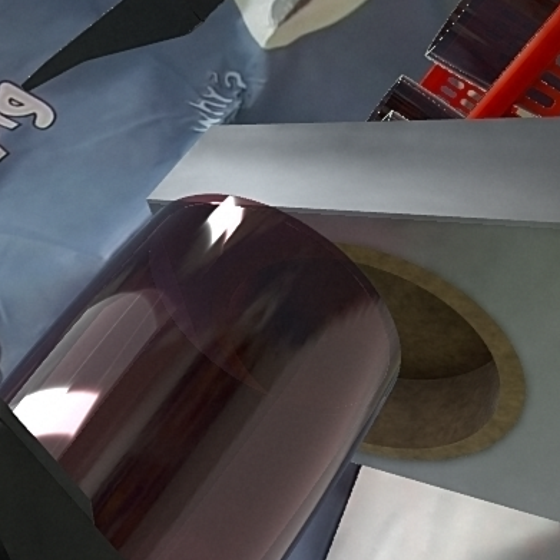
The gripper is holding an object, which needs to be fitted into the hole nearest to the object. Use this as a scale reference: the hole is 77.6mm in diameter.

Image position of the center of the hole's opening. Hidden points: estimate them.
(348, 362)

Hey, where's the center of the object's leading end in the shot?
(257, 313)

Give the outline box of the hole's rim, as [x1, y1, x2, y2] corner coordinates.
[227, 258, 500, 448]

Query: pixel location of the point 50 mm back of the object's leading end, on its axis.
(148, 456)

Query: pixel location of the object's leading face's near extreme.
(293, 215)

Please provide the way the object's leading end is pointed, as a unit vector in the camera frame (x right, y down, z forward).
[0.59, -0.64, 0.49]

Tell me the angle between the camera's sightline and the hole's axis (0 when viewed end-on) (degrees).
52°

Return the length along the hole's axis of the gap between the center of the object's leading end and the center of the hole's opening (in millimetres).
13.2 mm

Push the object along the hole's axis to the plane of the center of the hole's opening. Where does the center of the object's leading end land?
(276, 282)

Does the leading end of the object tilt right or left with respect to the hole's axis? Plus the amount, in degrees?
right, 5°

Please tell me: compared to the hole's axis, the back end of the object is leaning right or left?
left

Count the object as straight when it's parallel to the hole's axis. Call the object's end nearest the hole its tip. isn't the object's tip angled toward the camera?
yes

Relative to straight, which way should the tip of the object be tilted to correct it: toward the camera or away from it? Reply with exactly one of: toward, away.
away

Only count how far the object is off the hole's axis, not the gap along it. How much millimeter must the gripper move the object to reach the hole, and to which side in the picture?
27.9 mm to the right

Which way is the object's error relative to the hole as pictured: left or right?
Left

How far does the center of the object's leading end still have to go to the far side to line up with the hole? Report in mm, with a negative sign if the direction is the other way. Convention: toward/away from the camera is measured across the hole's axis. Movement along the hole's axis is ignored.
17.8
